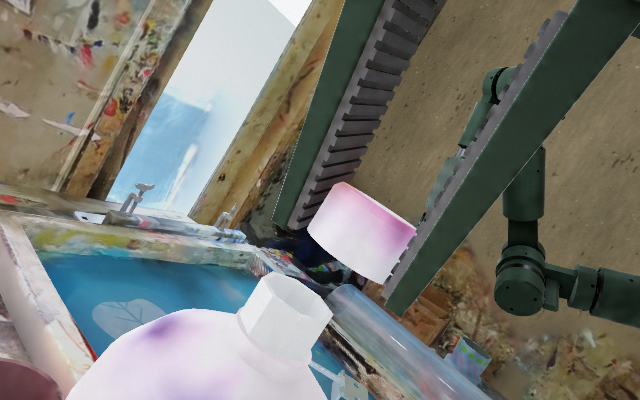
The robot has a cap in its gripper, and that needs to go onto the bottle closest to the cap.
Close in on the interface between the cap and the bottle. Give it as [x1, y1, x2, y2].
[230, 160, 470, 400]
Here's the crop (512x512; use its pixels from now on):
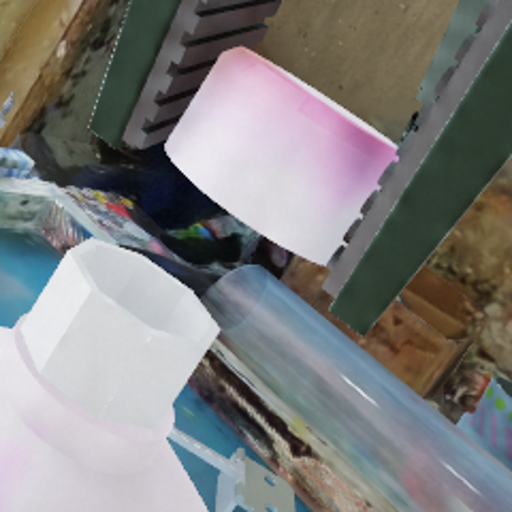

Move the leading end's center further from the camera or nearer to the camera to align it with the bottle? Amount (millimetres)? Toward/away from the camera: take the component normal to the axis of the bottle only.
nearer, 3.4 mm

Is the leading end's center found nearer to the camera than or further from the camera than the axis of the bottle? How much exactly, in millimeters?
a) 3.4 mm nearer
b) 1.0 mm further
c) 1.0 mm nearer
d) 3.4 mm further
d

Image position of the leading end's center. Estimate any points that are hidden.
(253, 201)

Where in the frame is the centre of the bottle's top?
(146, 290)

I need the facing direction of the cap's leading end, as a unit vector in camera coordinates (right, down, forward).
[-0.53, 0.84, 0.12]

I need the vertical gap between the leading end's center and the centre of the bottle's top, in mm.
16.7 mm

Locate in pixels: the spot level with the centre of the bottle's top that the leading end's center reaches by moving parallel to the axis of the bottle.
(185, 306)
